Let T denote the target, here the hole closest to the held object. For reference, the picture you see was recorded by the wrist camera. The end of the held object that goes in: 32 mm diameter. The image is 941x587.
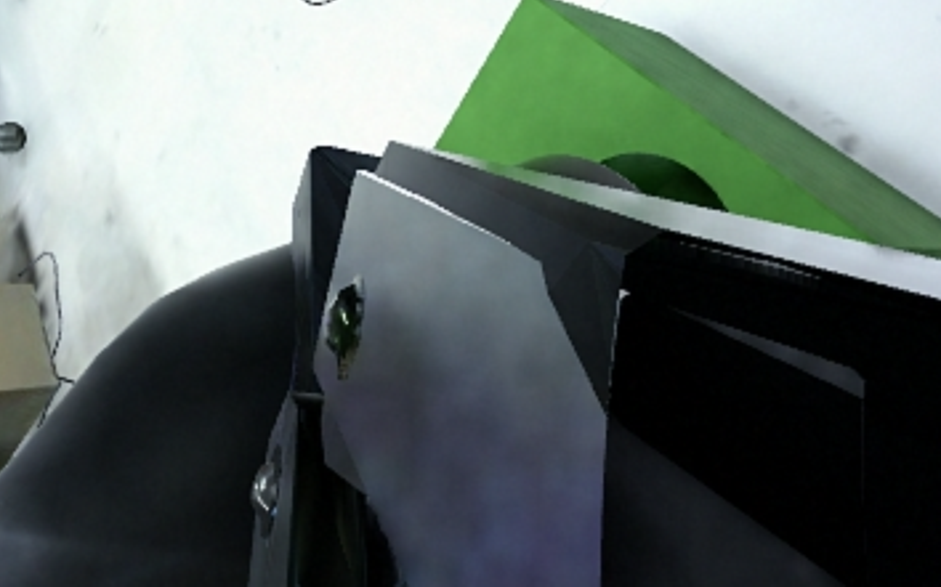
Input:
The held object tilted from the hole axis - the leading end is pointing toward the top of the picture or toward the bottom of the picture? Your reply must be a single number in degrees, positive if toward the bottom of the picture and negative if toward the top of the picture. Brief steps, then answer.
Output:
Leading end at (574,261)
50 mm back along its center line: (343,394)
If it were straight, that would be at (309,263)
The difference has a component of 130.5 px toward the bottom of the picture
At about 9.96 px/mm, that's 130.5 / 9.96 = 13.1 mm
Its tail end leans asin(13.1 / 50) = 15° that way, so its leading end points toward the top of the picture
Answer: -15
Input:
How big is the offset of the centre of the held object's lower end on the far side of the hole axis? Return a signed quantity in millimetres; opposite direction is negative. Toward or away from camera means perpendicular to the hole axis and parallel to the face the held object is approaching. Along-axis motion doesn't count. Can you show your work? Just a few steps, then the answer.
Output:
Leading end at (574,261), hole at (637,257)
Gap along the axis ≈ 18.2 mm
Pushed straight in, it lands at (640,260)
Its miss has a component of 2.1 px to the near side
Scale that way ≈ 5.81 px/mm
Offset = 2.1 / 5.81 = 0.4 mm
Answer: -0.4
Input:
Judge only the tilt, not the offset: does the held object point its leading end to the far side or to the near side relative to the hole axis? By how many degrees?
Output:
far side, 4 degrees
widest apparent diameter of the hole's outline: 217 px
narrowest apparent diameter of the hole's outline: 189 px
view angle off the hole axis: 30 degrees
